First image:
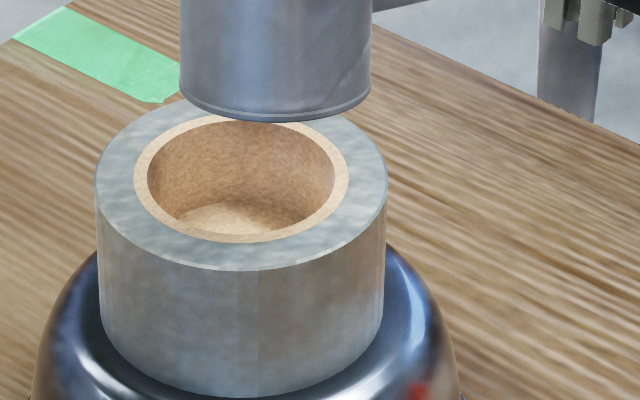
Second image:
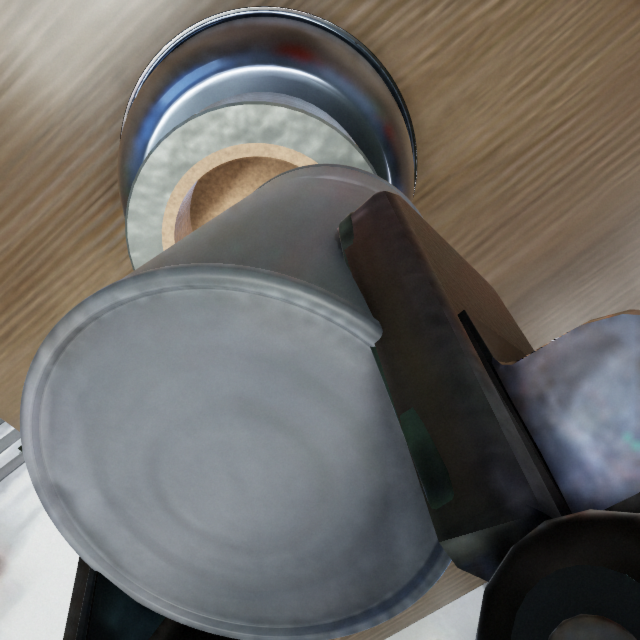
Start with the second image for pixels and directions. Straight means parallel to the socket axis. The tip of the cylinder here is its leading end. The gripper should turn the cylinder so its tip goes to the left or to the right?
So the tip goes to the left.
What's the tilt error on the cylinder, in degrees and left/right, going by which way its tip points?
12° right
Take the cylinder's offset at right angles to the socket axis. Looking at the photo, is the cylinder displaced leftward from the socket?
No
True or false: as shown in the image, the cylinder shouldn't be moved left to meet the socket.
False
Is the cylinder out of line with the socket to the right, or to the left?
right
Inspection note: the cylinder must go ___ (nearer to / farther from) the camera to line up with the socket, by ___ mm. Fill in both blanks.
Farther from, 5.3 mm
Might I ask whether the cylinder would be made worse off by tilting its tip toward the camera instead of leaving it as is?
No
